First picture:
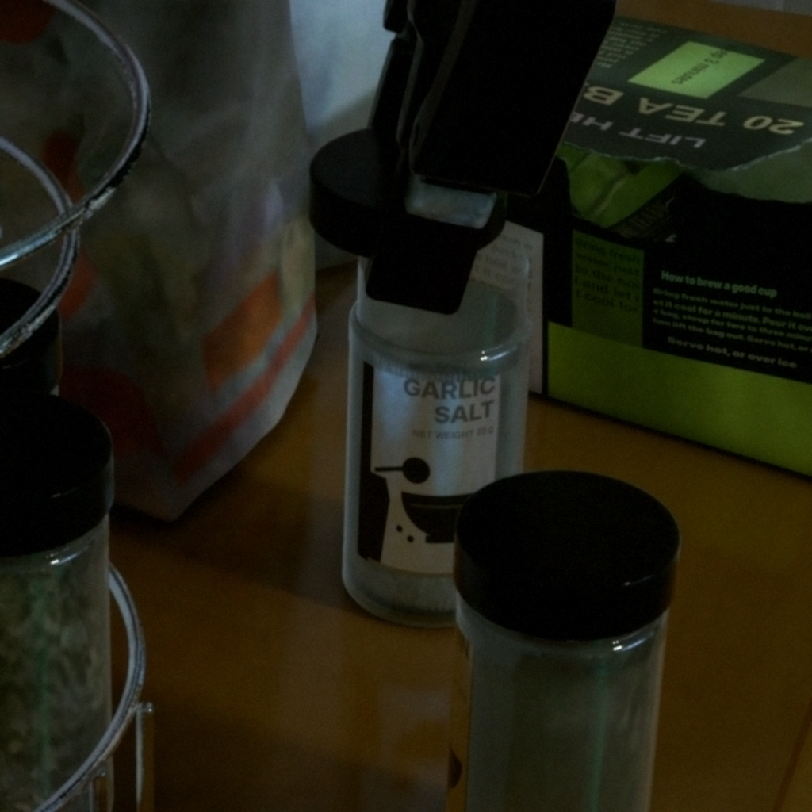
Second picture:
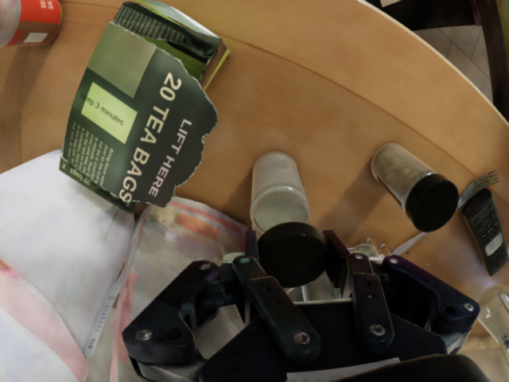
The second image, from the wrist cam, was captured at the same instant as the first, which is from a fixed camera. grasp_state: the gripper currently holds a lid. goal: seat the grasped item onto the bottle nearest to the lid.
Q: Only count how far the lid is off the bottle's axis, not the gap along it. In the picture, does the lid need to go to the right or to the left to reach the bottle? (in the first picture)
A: It needs to go to the right.
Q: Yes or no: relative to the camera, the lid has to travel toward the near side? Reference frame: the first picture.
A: No
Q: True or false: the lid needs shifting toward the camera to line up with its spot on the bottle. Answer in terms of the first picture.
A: False
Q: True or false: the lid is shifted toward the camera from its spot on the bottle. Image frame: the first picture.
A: True
